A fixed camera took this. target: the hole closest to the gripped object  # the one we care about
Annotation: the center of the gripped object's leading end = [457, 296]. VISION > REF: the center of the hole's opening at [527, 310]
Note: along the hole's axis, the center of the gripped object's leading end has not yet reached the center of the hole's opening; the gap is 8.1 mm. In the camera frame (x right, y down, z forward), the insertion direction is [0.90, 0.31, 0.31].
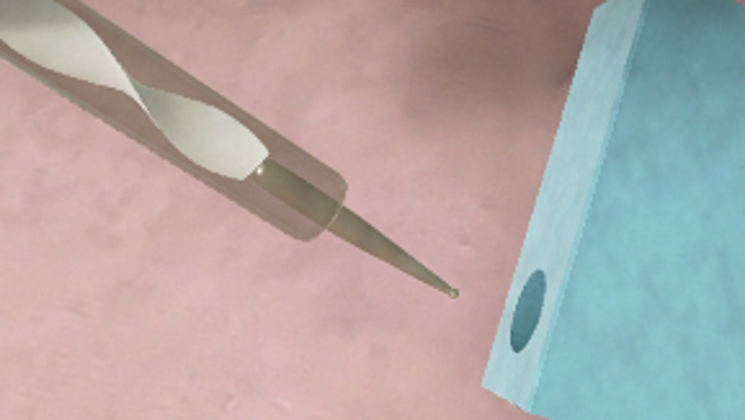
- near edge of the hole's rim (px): [540, 314]
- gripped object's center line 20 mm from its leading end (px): [299, 194]
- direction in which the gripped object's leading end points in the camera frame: [0.72, 0.54, 0.43]
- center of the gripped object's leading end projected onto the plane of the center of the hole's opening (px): [526, 316]
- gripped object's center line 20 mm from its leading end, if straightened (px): [271, 240]

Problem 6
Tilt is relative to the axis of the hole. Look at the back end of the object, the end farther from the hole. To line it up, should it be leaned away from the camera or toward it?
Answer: Away

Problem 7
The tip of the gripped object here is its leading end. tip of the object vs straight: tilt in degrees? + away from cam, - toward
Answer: +10.7°

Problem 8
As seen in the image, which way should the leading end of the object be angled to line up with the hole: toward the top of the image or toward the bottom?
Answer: top

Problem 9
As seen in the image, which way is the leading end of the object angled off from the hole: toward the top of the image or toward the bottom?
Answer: bottom
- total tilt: 18.1°
